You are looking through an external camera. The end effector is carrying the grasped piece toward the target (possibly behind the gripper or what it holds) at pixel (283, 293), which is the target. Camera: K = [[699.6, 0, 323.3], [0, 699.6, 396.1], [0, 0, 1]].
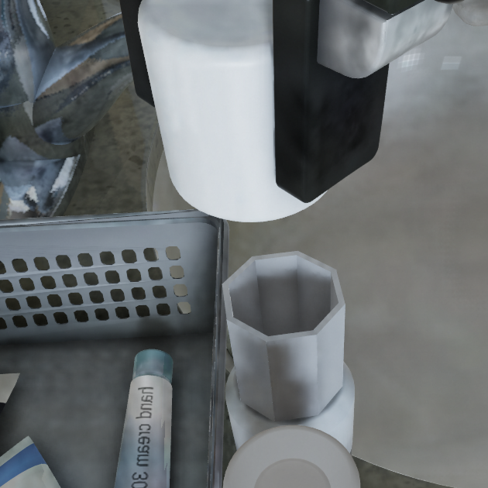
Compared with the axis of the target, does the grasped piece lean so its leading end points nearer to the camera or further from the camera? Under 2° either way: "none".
none

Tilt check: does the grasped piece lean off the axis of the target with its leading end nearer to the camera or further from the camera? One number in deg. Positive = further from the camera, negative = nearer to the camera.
1

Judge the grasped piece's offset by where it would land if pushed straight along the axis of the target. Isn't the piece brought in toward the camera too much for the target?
No

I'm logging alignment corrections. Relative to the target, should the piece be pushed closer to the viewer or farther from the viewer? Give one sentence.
It should be pushed closer to the viewer.
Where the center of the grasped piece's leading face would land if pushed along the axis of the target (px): x=263, y=263
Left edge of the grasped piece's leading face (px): x=171, y=175
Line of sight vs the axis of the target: 44°
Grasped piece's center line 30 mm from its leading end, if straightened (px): x=240, y=23

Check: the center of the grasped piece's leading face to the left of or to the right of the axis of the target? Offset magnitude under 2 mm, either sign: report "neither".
Left
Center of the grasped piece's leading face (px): x=254, y=170
